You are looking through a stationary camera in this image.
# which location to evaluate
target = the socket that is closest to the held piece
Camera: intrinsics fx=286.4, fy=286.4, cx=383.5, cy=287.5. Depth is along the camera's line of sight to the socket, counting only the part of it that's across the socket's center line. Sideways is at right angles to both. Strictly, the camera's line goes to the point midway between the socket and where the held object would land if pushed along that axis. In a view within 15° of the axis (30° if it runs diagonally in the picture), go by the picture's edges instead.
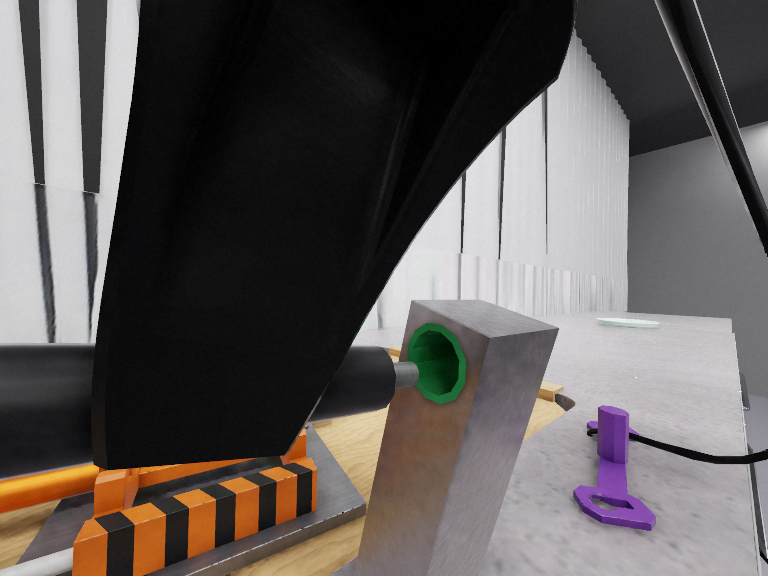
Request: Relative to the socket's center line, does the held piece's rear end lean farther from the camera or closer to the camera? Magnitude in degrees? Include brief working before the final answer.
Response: If it were straight, the held piece would be seen about 49° from end-on
It's seen about 44° from end-on
Its rear end leans 49 - 44 = 5° closer to the camera, so its leading end points farther from the camera
Final answer: Closer, 5°
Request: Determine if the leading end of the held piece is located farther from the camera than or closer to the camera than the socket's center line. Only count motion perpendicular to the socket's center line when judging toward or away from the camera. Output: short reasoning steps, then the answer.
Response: Leading end at (411, 373), socket at (433, 362)
Gap along the axis ≈ 8.0 mm
Pushed straight in, it lands at (432, 369)
Its miss has a component of 2.1 px farther from the camera
Scale that way ≈ 2.64 px/mm
Offset = 2.1 / 2.64 = 0.8 mm
Final answer: Farther
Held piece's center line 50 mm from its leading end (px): (166, 395)
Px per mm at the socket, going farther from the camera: 2.6
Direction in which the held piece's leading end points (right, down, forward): [0.76, 0.13, 0.64]
